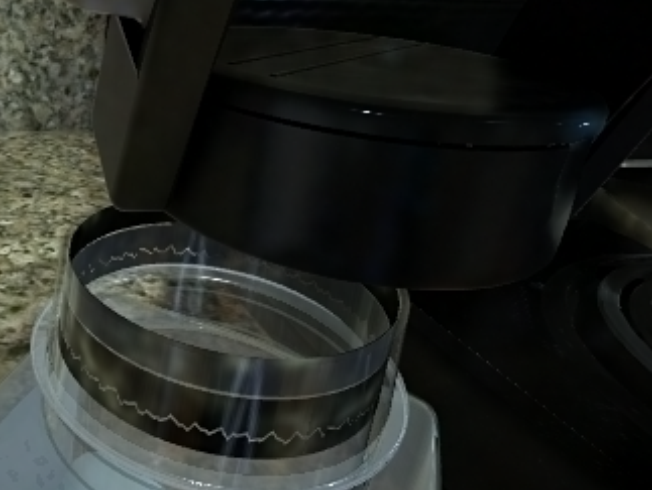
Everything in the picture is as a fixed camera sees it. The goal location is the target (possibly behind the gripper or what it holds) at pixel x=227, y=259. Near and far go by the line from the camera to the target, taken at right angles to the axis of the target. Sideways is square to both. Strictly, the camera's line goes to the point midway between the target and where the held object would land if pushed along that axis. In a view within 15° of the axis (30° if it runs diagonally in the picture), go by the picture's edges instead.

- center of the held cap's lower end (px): [327, 193]
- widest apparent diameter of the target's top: 357 px
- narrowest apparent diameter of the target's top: 164 px
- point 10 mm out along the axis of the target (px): [238, 196]
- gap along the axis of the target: 9.9 mm
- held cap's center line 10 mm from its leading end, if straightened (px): [343, 127]
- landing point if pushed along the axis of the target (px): [313, 254]

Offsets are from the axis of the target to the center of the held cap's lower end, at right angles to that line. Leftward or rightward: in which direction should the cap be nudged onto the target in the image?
Leftward

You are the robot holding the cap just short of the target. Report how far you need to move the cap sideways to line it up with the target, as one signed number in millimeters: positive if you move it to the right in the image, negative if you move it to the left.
-11.6 mm

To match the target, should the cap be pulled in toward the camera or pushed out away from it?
Pulled in

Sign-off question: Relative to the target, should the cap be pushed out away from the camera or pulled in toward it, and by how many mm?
In toward the camera, 7.6 mm

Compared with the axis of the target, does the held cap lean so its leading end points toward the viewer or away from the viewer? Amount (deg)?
toward, 1°

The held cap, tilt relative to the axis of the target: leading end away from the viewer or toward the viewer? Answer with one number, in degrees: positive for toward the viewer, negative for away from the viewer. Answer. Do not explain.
1
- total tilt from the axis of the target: 1°
